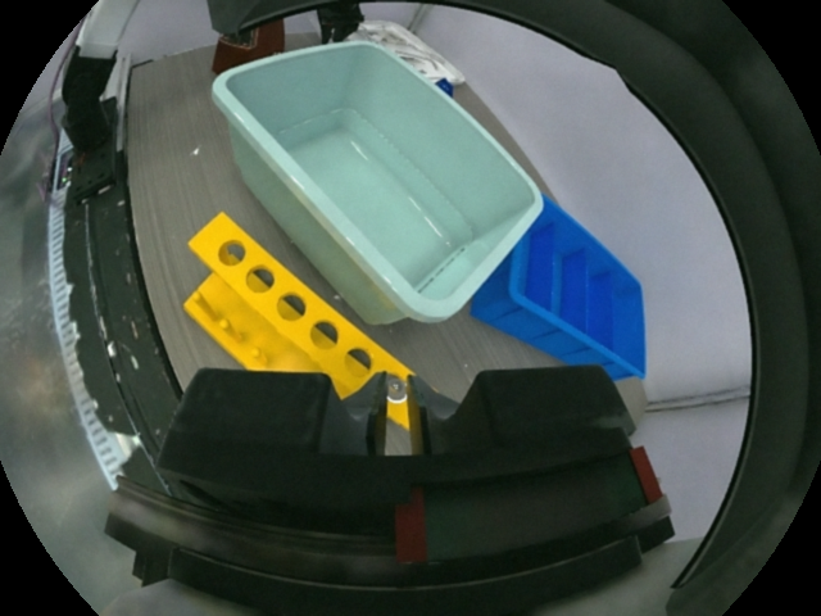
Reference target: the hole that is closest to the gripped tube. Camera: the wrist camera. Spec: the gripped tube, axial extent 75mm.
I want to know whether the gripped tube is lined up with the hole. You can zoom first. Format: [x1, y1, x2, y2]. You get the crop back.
[350, 320, 480, 450]
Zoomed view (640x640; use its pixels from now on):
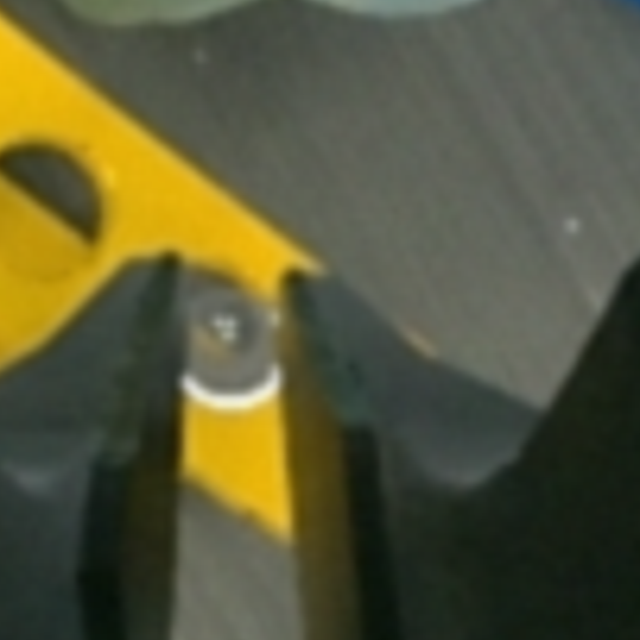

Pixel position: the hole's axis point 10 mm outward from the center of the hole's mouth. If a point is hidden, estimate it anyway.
(235, 328)

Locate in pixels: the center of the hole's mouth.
(211, 330)

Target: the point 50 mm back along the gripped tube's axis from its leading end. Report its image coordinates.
(227, 338)

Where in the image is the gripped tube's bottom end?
(224, 327)

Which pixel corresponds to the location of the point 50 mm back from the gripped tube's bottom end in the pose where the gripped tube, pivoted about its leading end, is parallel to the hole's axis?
(374, 313)

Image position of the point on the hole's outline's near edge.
(143, 335)

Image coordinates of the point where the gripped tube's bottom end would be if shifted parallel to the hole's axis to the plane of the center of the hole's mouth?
(212, 328)

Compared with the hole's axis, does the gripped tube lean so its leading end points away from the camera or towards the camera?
away

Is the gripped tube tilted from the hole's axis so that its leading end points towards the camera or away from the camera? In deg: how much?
away, 21 degrees

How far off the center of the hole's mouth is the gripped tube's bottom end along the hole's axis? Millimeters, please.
Hard to tell from this far: about 0 to 9 mm. A closer look would help.

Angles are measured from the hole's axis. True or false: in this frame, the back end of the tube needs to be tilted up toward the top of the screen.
True

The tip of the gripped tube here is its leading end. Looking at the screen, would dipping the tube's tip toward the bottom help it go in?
Yes

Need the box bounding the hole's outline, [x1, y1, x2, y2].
[143, 260, 277, 400]

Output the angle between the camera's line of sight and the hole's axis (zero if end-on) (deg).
20 degrees

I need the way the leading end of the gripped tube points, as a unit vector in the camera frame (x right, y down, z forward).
[-0.05, 0.23, 0.97]
